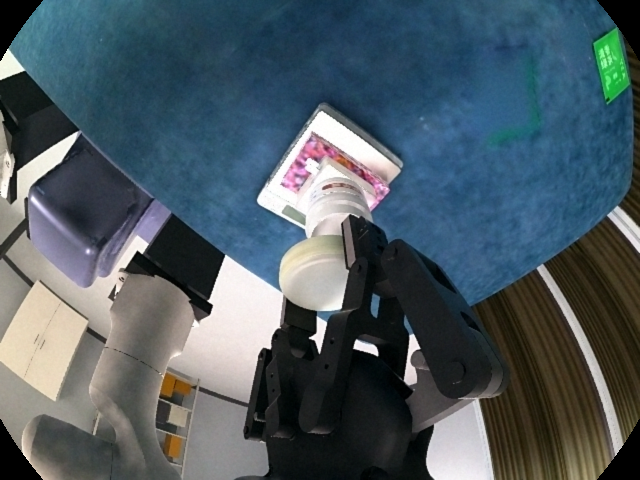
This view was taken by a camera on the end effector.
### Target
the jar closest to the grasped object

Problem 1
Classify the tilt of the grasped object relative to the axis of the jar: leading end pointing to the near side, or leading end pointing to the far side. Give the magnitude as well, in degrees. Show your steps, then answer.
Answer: If it were straight, the grasped object would be seen about 47° from end-on
It's seen about 49° from end-on
Its rear end leans 49 - 47 = 2° to the far side, so its leading end points to the near side
So: 2° to the near side
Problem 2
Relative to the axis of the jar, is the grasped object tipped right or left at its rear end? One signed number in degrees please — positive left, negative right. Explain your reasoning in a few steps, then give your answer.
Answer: Leading end at (326, 269)
10 mm back along its center line: (328, 282)
If it were straight, that would be at (327, 282)
The difference has a component of 1.0 px right
At about 1.78 px/mm, that's 1.0 / 1.78 = 0.6 mm
Its rear end leans asin(0.6 / 10) = 3° that way, so its leading end points left
So: -3
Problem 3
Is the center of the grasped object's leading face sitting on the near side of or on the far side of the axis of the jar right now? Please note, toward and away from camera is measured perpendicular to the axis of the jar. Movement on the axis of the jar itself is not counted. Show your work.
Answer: Leading end at (326, 269), jar at (340, 239)
Gap along the axis ≈ 29.6 mm
Pushed straight on, it lands at (326, 237)
Its miss has a component of 2.9 px to the near side
Scale that way ≈ 1.13 px/mm
Offset = 2.9 / 1.13 = 2.6 mm
So: Near side
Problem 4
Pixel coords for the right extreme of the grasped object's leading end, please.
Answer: (372, 264)
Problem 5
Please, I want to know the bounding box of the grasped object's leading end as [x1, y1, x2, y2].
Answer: [279, 234, 372, 296]
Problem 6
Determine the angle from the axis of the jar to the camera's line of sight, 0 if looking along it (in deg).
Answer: 40
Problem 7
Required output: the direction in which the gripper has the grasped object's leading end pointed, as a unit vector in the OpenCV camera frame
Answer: [-0.06, -0.68, 0.74]
